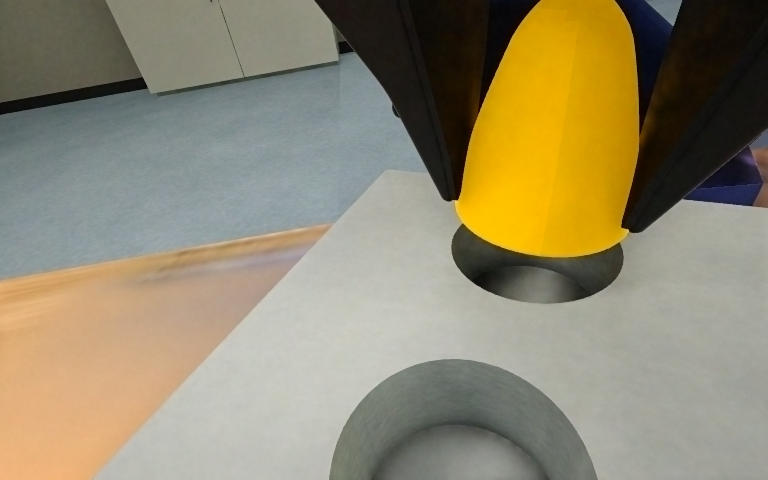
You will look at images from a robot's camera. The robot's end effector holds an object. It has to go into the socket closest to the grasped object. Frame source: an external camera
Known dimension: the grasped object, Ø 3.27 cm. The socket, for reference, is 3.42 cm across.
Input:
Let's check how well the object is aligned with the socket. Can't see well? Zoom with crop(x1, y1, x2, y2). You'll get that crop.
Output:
crop(298, 0, 768, 470)
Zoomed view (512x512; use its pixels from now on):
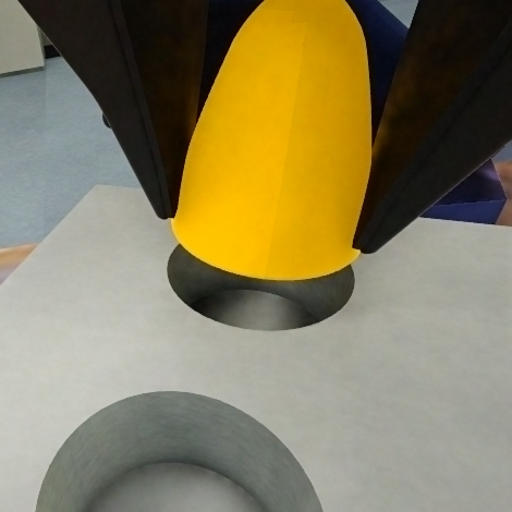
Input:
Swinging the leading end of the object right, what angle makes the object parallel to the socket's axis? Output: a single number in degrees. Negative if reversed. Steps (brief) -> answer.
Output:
Leading end at (261, 227)
30 mm back along its center line: (294, 49)
If it were straight, that would be at (278, 52)
The difference has a component of 15.8 px right
At about 7.57 px/mm, that's 15.8 / 7.57 = 2.1 mm
Its tail end leans asin(2.1 / 30) = 4° that way, so its leading end points left
Answer: 4
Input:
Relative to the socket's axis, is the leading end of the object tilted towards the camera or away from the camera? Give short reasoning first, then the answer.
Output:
If it were straight, the object would be seen about 57° from end-on
It's seen about 60° from end-on
Its tail end leans 60 - 57 = 3° away from the camera, so its leading end points towards the camera
Answer: Towards
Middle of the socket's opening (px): (255, 267)
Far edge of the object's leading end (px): (264, 188)
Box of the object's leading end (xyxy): [171, 187, 362, 282]
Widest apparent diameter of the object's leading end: 192 px
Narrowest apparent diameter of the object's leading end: 93 px
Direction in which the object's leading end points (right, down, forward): [0.07, 0.81, 0.58]
